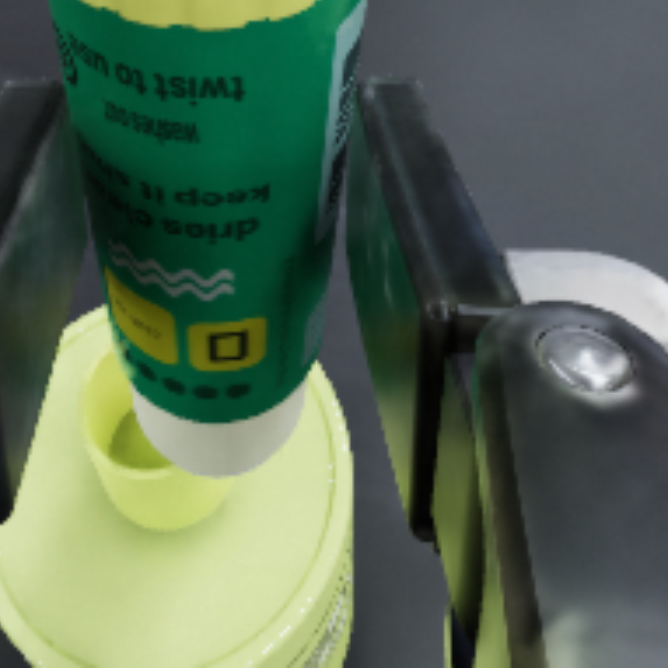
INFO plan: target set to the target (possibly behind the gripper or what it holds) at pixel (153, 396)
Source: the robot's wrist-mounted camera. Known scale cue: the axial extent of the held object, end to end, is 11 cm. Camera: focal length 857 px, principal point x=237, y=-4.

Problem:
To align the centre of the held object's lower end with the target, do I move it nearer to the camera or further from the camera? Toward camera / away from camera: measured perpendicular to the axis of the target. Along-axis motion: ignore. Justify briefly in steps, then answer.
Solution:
Bottom at x=219, y=396, target at x=153, y=396
Gap along the axis ≈ 32.2 mm
Pushed straight in, it lands at x=235, y=474
Its miss has a component of 101.5 px nearer to the camera
Scale that way ≈ 5.31 px/mm
Offset = 101.5 / 5.31 = 19.1 mm
Answer: Further
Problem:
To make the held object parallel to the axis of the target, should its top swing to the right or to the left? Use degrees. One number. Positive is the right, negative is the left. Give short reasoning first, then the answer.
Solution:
Bottom at x=219, y=396
50 mm back along its center line: x=214, y=209
If it were straight, that would be at x=182, y=213
The difference has a component of 32.3 px to the right
At about 8.24 px/mm, that's 32.3 / 8.24 = 3.9 mm
Its top leans asin(3.9 / 50) = 4° that way, so its bottom points to the left
Answer: -4
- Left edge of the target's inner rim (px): x=84, y=420
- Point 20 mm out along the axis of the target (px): x=137, y=347
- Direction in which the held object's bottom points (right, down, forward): [0.00, 0.76, 0.65]
